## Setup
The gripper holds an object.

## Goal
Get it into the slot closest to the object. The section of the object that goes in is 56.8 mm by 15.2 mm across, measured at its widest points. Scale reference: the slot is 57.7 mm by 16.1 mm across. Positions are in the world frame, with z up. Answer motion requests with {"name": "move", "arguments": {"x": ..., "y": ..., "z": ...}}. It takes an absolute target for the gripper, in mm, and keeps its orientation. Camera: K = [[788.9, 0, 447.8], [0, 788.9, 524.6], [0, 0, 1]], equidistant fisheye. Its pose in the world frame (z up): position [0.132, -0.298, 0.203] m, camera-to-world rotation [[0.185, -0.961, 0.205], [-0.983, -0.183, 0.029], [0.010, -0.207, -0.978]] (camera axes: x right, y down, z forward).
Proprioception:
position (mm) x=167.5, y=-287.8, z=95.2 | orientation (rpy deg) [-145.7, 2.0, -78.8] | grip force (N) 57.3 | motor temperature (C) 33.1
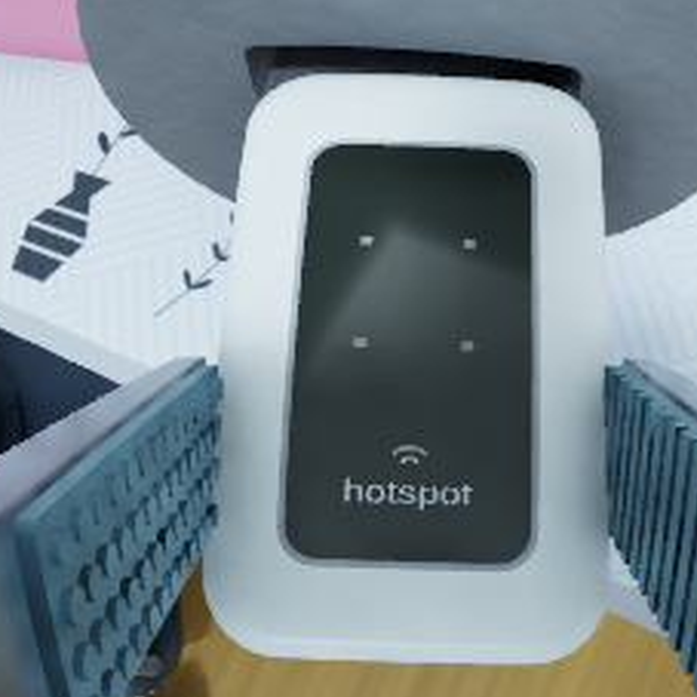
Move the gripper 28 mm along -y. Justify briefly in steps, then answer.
Now at x=167.5, y=-287.8, z=95.2
Move by x=0.0, y=-28.0, z=0.0
x: 167.5 + 0.0 = 167.5
y: -287.8 - 28.0 = -315.8
z: 95.2 + 0.0 = 95.2
Final answer: {"name": "move", "arguments": {"x": 167.5, "y": -315.8, "z": 95.2}}
